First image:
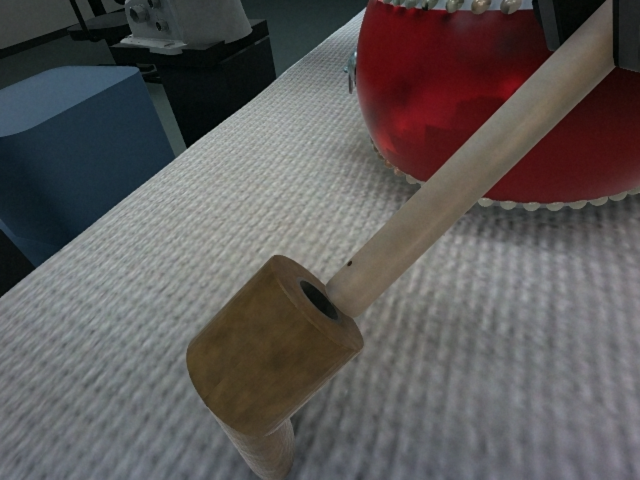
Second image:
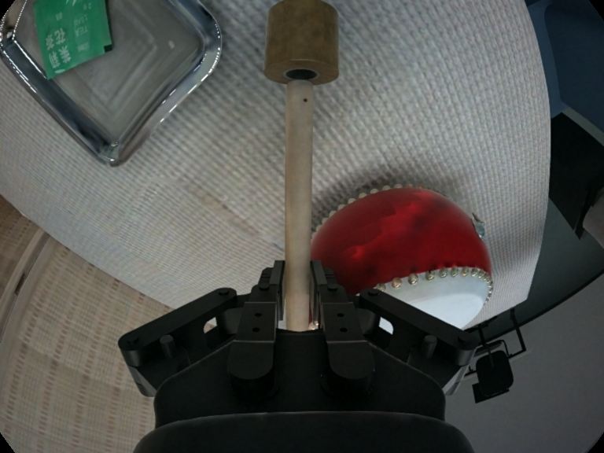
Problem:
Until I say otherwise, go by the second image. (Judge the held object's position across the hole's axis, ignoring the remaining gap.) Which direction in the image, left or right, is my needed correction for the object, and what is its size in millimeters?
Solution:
Right, 0.7 mm

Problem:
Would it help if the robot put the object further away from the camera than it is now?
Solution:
No

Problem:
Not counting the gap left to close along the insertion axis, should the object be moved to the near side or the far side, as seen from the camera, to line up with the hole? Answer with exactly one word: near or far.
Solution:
near

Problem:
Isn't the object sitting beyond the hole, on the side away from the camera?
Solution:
Yes
